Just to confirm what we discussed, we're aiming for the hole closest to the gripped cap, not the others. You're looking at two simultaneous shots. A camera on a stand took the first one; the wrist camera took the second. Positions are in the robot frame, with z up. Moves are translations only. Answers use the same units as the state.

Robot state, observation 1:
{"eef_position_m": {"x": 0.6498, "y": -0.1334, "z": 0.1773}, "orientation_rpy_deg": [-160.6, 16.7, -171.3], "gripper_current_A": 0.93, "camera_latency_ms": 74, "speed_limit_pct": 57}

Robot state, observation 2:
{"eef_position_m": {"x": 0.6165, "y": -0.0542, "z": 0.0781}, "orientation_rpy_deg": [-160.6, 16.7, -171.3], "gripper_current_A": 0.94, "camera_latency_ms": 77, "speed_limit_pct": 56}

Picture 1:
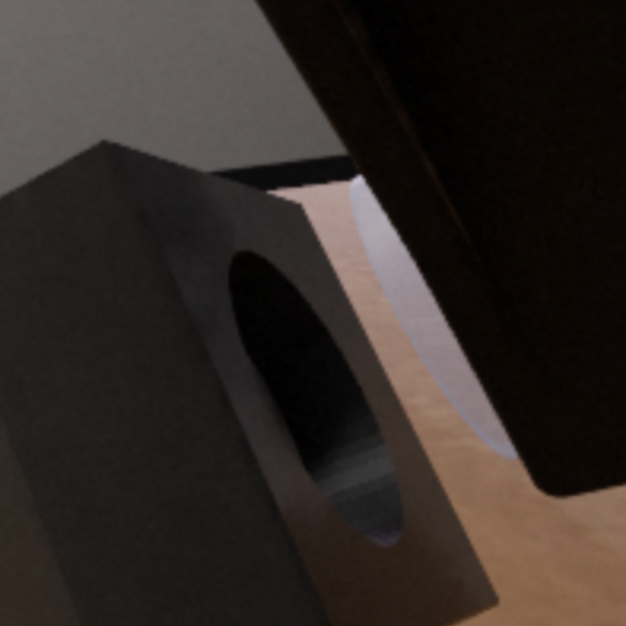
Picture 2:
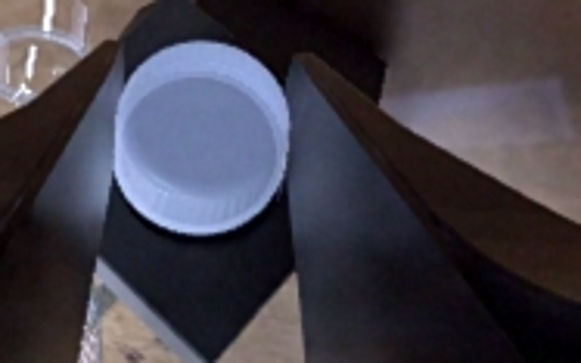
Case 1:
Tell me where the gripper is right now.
{"x": 0.6165, "y": -0.0542, "z": 0.0781}
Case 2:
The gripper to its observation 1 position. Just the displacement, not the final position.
{"x": 0.0333, "y": -0.0792, "z": 0.0992}
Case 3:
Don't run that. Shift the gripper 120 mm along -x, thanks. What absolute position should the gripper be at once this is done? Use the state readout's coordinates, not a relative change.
{"x": 0.4965, "y": -0.0542, "z": 0.0781}
